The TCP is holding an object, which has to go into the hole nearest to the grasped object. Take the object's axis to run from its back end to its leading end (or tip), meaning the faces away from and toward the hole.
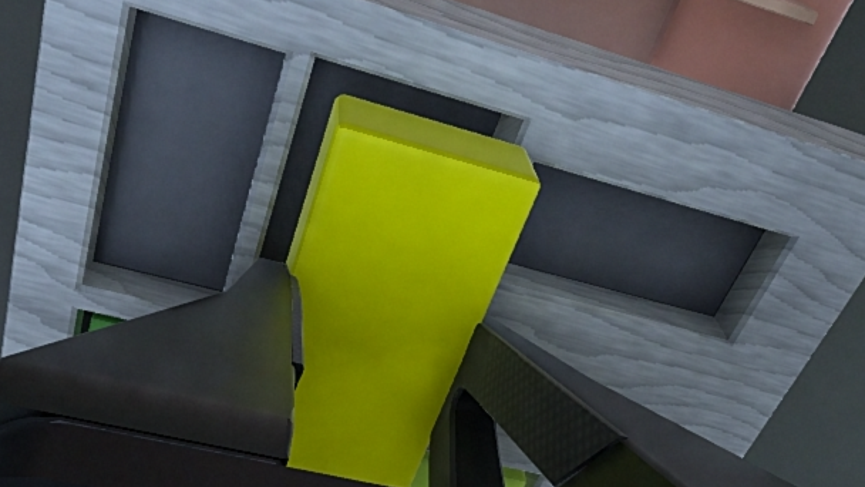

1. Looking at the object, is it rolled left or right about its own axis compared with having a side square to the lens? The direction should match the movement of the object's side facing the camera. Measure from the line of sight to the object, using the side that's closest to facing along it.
Right

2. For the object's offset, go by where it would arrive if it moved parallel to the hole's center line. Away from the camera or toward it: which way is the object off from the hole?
away

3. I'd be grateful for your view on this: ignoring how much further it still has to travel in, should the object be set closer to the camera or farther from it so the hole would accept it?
closer

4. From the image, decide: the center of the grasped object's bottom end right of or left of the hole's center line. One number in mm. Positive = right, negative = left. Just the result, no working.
2

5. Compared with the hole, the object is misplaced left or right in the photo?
Right

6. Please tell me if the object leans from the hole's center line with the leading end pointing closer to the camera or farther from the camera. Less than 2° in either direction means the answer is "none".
none
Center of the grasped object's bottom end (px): [374, 287]
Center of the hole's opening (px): [361, 267]
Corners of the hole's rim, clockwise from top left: [312, 54], [529, 119], [399, 432], [217, 394]
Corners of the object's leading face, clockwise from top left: [337, 89], [528, 145], [403, 444], [241, 410]
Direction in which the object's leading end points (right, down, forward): [-0.08, -0.51, 0.86]
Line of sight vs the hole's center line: 31°
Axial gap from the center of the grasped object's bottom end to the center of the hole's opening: 3 mm
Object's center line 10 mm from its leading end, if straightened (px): [375, 323]
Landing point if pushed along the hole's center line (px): [373, 278]
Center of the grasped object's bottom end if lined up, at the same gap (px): [361, 276]
